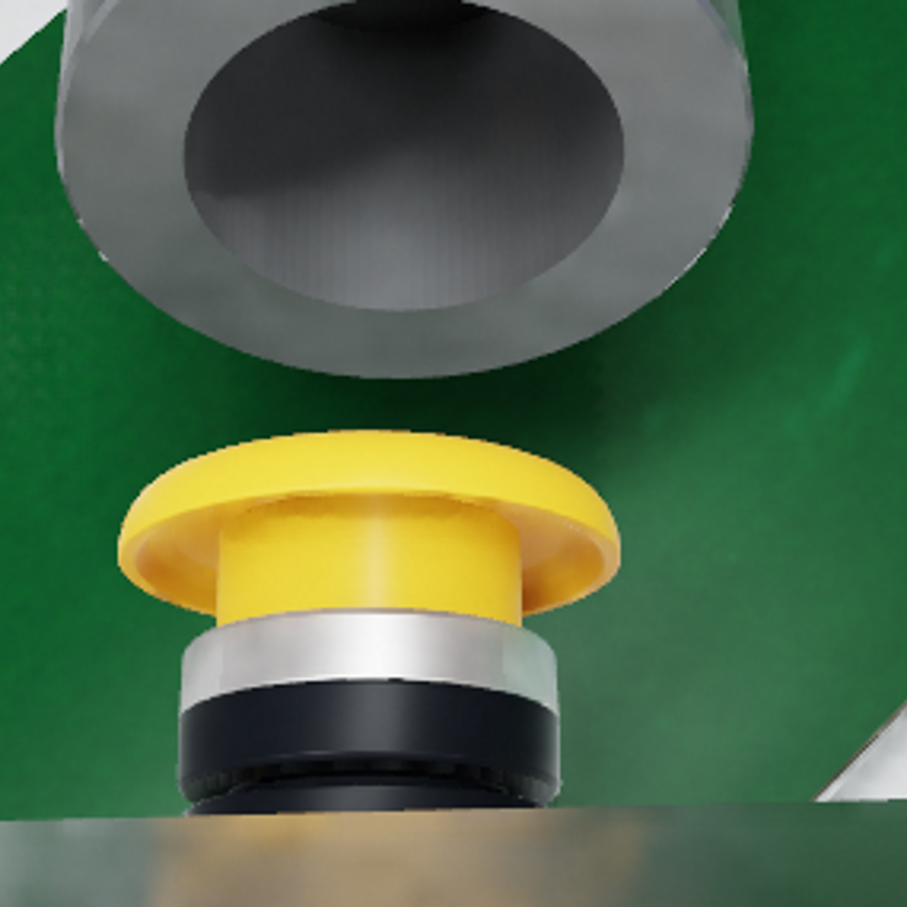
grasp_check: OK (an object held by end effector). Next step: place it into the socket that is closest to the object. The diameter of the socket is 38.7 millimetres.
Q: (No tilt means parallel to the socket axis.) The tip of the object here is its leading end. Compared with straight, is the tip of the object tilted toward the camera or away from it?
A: The tip is tilted 15.6° toward the camera.
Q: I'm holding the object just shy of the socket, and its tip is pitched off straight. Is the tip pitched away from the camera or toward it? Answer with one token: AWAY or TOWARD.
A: TOWARD
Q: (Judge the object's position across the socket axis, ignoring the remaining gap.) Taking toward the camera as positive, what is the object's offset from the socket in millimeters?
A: 3.2 mm
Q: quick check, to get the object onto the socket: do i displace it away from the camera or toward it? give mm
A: away from the camera, 3.2 mm
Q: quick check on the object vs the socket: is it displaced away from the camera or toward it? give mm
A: toward the camera, 3.2 mm
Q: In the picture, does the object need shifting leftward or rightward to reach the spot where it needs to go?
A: It needs shifting rightward.
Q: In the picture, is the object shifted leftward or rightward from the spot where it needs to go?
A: It's shifted leftward.
